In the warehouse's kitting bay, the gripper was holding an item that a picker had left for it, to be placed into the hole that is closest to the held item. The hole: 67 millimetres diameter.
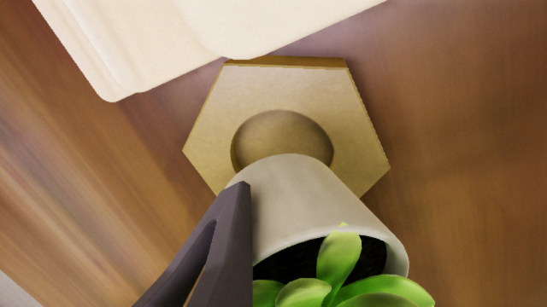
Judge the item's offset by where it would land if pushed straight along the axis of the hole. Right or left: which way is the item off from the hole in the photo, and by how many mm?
Right, 4.7 mm

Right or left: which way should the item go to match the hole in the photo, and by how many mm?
Left, 4.7 mm

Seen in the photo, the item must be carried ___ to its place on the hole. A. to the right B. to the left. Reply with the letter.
B

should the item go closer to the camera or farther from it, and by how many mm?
farther from the camera, 1.7 mm

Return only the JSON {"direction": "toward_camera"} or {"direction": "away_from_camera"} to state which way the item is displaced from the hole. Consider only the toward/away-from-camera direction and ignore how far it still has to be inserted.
{"direction": "toward_camera"}

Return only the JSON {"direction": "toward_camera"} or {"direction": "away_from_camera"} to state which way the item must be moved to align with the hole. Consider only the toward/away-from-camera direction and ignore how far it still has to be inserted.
{"direction": "away_from_camera"}

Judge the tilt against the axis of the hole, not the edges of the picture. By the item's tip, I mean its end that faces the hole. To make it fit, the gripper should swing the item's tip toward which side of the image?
Right

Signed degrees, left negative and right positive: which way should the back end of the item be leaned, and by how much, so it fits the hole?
-21°
